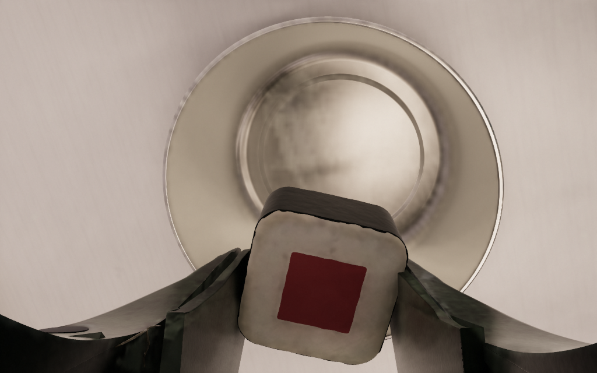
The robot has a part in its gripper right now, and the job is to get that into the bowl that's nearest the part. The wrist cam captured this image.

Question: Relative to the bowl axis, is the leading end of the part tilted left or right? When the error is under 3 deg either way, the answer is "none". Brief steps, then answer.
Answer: Leading end at (320, 254)
20 mm back along its center line: (320, 283)
If it were straight, that would be at (310, 284)
The difference has a component of 8.8 px right
At about 3.53 px/mm, that's 8.8 / 3.53 = 2.5 mm
Its rear end leans asin(2.5 / 20) = 7° that way, so its leading end points left
Answer: Left
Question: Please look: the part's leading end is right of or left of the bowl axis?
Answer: Right
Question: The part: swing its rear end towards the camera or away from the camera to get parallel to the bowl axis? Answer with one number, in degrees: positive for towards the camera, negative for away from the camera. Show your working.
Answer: Leading end at (320, 254)
20 mm back along its center line: (320, 283)
If it were straight, that would be at (310, 284)
The difference has a component of 3.8 px towards the camera
At about 3.11 px/mm, that's 3.8 / 3.11 = 1.2 mm
Its rear end leans asin(1.2 / 20) = 3° that way, so its leading end points away from the camera
Answer: -3
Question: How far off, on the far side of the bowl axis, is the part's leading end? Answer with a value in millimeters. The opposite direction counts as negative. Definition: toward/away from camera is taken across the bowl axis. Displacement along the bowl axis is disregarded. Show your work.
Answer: Leading end at (320, 254), bowl at (321, 198)
Gap along the axis ≈ 8.4 mm
Pushed straight in, it lands at (323, 244)
Its miss has a component of 42.3 px away from the camera
Scale that way ≈ 2.73 px/mm
Offset = 42.3 / 2.73 = 15.5 mm
Answer: 15.5
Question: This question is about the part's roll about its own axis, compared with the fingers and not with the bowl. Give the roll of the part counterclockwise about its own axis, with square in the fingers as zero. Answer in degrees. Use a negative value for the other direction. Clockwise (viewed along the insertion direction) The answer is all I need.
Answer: -13
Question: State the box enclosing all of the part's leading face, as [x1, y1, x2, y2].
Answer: [245, 180, 400, 323]
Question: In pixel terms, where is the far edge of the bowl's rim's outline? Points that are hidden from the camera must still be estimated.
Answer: (272, 329)
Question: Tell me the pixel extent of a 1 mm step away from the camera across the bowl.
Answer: 2.8
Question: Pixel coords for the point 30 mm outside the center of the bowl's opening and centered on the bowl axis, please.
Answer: (306, 231)
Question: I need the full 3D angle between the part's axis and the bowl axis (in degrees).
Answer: 8
